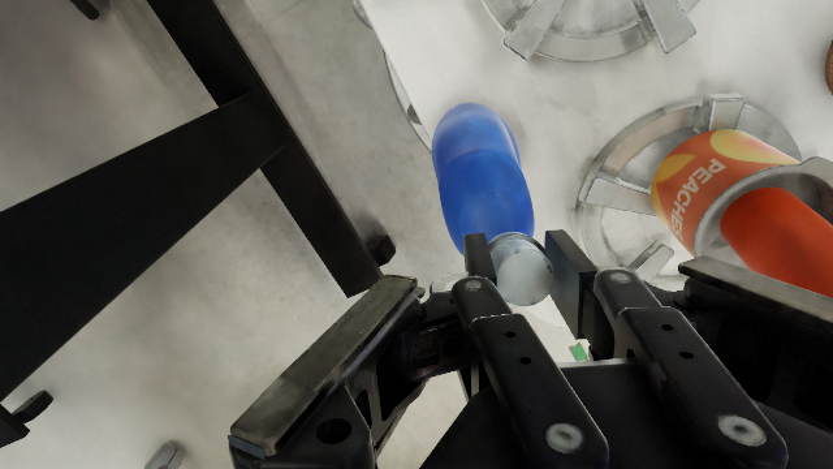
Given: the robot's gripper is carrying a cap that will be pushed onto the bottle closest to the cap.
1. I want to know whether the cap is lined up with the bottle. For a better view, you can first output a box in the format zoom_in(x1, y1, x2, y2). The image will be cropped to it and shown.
zoom_in(410, 190, 600, 380)
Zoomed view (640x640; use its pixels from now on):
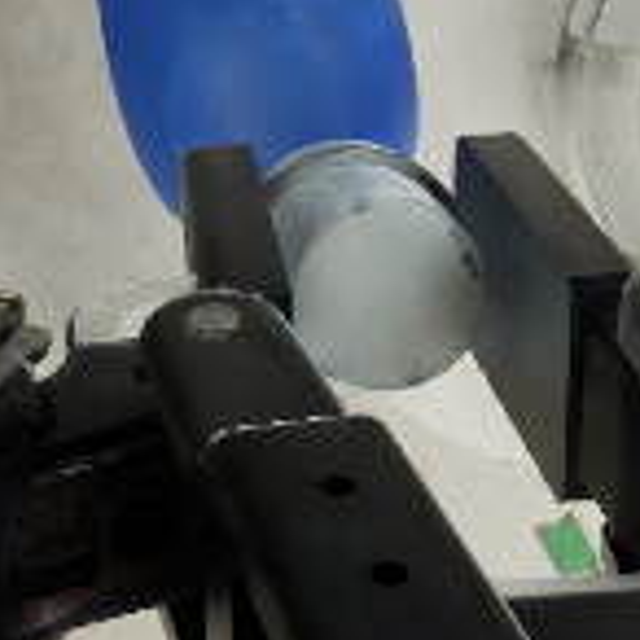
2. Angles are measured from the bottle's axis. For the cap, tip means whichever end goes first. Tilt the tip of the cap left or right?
Right
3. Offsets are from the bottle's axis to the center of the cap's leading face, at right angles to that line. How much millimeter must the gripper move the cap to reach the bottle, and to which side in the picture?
3.9 mm to the left
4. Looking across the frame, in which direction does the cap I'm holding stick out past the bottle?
To the right.
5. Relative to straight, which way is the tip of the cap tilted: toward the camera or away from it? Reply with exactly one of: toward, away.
away
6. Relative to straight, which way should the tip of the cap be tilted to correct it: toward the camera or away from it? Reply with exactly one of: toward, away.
toward
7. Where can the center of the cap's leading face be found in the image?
(340, 253)
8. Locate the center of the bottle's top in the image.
(282, 157)
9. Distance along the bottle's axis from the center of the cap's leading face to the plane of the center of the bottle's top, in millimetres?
24.2 mm
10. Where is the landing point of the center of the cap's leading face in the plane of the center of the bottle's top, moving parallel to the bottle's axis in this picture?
(315, 157)
